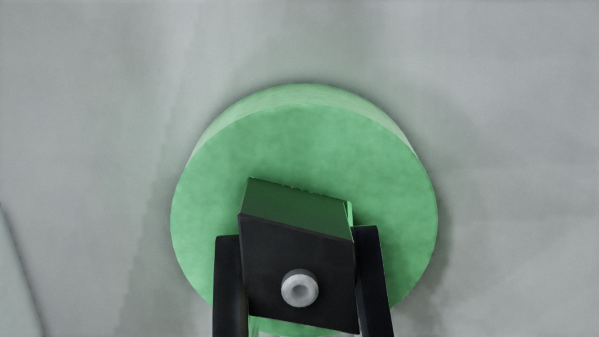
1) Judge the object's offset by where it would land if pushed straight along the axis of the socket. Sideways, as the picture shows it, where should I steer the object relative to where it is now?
Further right
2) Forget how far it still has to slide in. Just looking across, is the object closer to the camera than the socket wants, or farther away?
closer
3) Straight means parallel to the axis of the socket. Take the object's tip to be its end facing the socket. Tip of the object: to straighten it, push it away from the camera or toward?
Toward
